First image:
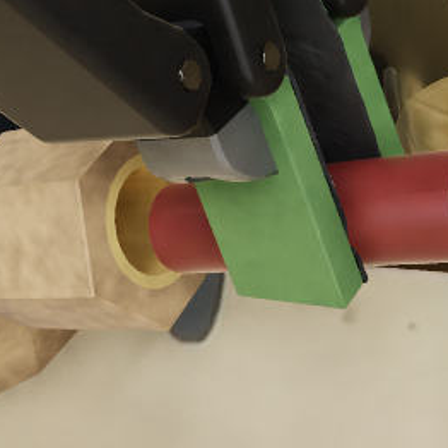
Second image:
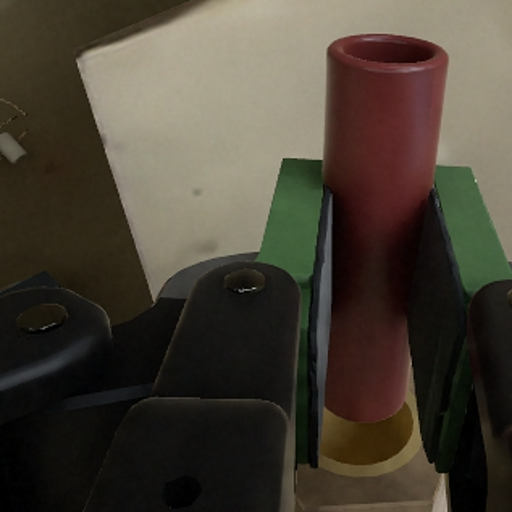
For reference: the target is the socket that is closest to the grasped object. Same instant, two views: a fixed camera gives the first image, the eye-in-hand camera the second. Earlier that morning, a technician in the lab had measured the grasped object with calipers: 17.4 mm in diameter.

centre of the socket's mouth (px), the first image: (154, 219)
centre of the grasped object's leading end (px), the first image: (177, 227)
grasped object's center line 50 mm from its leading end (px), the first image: (398, 209)
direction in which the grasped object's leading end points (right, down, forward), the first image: [-0.75, 0.19, 0.63]
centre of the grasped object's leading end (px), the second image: (361, 389)
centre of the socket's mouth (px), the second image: (357, 417)
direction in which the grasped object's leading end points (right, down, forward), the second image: [-0.05, 0.88, 0.47]
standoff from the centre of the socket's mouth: 5.7 mm
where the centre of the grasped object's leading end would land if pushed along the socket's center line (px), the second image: (359, 410)
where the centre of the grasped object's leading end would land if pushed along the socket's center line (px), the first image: (156, 228)

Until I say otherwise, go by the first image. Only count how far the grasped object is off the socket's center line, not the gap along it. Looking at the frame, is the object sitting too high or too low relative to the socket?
Too low

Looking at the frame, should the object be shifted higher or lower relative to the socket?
Higher

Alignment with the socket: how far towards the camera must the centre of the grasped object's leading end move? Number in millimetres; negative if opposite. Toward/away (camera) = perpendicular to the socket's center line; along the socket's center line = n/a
+0.5

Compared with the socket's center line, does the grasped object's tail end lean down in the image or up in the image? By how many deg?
up, 1 degree
